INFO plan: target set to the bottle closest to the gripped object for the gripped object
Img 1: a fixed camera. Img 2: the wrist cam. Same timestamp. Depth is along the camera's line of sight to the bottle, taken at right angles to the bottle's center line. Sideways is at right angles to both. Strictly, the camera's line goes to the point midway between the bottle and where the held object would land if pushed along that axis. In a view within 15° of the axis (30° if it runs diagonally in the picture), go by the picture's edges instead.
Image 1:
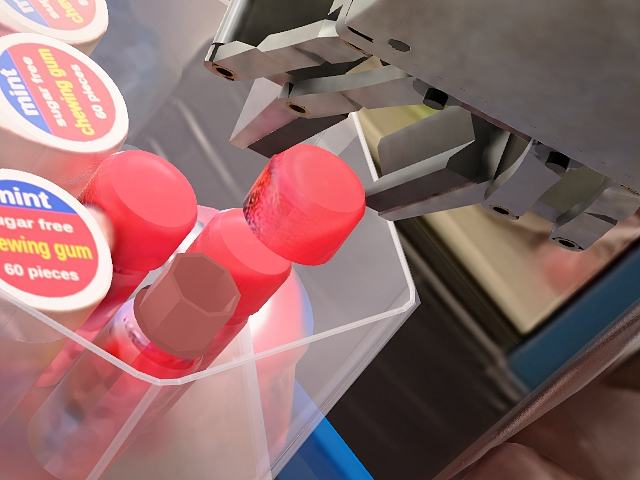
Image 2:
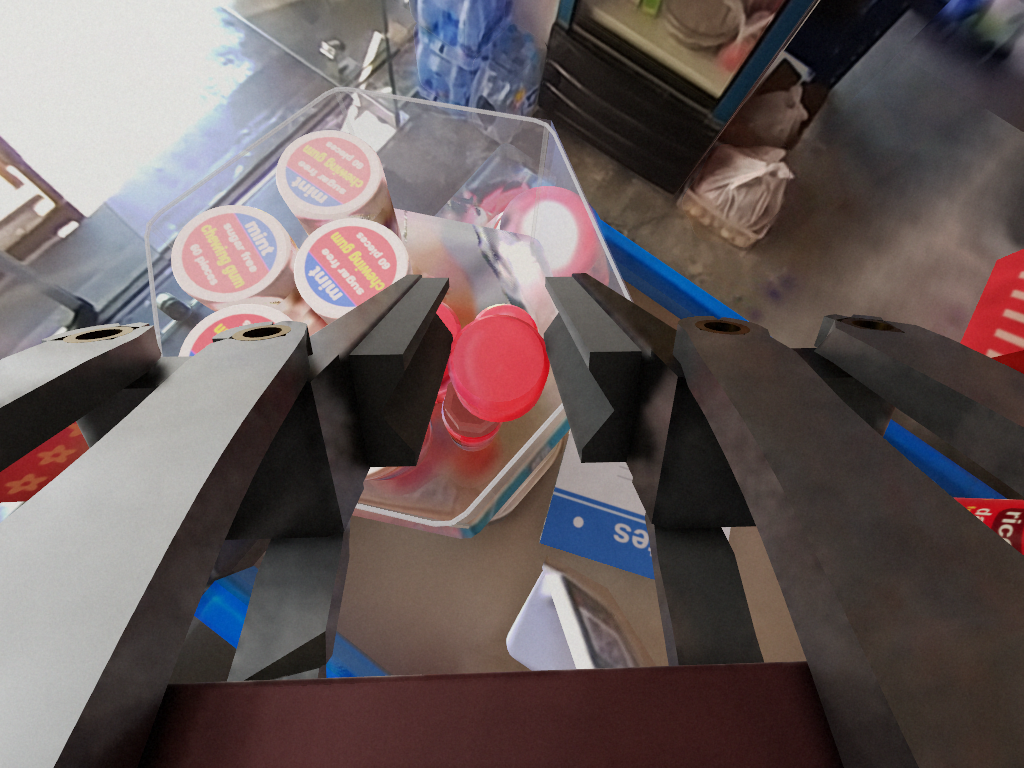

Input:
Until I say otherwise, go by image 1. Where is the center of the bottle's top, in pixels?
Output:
(205,284)
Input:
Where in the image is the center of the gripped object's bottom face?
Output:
(289,226)
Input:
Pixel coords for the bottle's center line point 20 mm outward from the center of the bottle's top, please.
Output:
(241,241)
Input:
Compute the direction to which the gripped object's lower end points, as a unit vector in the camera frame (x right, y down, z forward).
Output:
[-0.49, 0.66, 0.57]
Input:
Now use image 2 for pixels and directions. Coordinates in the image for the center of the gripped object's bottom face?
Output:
(499,377)
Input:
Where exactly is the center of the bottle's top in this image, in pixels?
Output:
(473,399)
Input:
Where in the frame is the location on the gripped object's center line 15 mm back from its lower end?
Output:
(498,362)
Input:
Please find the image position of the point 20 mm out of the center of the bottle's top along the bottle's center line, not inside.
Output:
(474,388)
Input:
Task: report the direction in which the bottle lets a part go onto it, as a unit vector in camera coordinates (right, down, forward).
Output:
[-0.09, 0.23, 0.97]
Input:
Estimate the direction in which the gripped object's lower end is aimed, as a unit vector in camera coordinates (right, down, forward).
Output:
[-0.03, 0.27, 0.96]
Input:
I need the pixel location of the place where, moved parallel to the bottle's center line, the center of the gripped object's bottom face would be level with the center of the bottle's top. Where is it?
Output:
(493,397)
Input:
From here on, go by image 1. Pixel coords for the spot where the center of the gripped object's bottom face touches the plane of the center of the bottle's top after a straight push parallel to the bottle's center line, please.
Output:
(229,295)
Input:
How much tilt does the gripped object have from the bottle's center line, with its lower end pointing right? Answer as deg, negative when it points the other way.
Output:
4
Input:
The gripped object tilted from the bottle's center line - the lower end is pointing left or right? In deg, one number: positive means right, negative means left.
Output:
4
